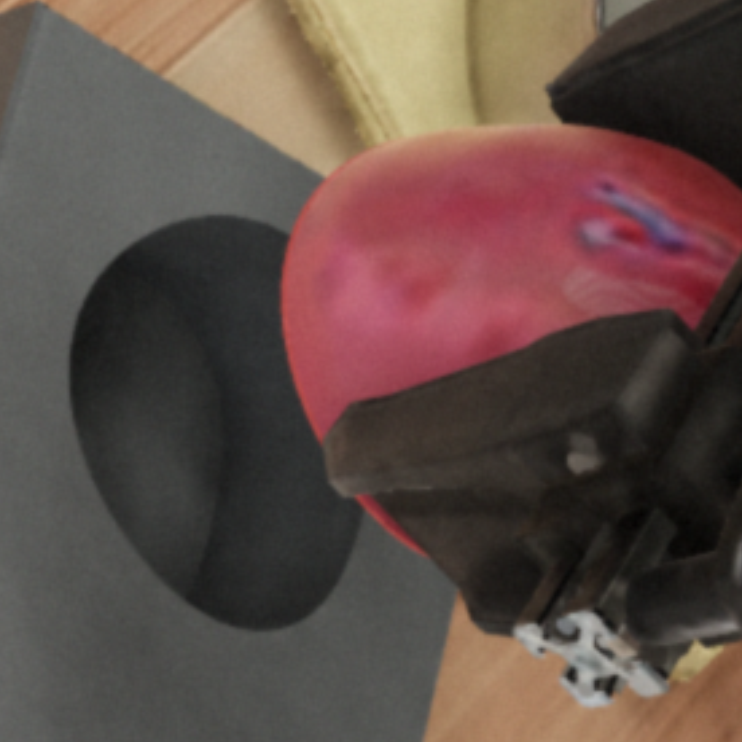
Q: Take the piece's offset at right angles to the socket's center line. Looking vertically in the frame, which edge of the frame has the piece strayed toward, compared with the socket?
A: The top edge
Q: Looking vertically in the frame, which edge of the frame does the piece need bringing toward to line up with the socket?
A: The bottom edge
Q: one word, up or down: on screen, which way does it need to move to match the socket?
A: down
